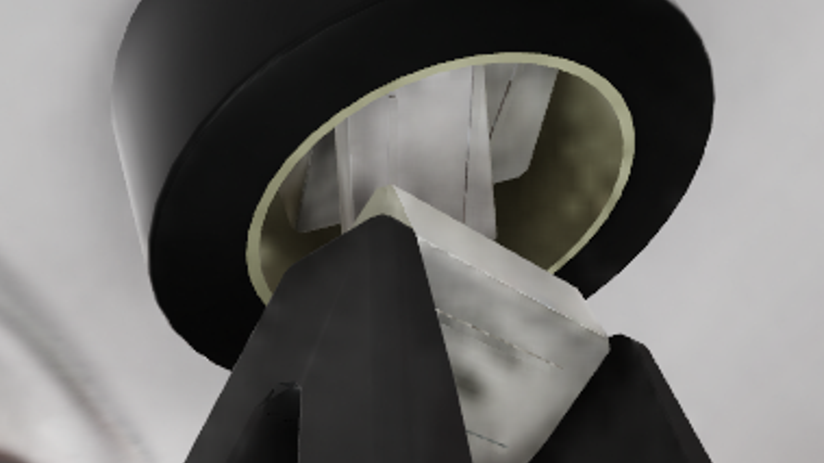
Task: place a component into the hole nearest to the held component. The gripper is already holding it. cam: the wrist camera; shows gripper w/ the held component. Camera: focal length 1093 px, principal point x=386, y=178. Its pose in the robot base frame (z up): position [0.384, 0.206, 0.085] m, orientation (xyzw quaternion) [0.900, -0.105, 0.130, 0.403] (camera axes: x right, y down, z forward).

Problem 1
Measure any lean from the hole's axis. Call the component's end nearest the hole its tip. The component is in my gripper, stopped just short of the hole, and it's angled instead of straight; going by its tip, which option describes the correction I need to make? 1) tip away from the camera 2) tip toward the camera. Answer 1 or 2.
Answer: 2
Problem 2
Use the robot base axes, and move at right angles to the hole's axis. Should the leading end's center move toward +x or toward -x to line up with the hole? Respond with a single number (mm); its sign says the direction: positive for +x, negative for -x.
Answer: 4.0
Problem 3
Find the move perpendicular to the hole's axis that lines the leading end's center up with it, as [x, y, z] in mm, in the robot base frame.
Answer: [4.0, 6.2, 0.0]
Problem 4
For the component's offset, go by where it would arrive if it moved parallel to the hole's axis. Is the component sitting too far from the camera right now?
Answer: Yes
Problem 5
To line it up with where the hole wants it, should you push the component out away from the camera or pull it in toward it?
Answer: Pull in
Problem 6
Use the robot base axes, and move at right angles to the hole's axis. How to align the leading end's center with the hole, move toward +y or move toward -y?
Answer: +y
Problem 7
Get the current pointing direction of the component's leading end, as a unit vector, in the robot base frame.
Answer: [0.04, -0.26, -0.96]
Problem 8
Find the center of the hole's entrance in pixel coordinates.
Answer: x=447, y=214
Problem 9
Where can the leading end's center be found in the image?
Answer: x=436, y=318
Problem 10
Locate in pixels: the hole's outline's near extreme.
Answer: x=394, y=90
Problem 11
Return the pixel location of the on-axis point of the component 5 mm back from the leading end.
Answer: x=451, y=352
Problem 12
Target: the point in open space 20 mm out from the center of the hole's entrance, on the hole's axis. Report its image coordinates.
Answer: x=531, y=384
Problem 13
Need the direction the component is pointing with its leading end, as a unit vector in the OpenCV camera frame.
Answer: [-0.25, -0.52, 0.82]
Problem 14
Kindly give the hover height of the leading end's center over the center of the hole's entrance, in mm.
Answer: 6.8 mm
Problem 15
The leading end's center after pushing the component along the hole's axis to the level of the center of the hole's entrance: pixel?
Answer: x=412, y=265
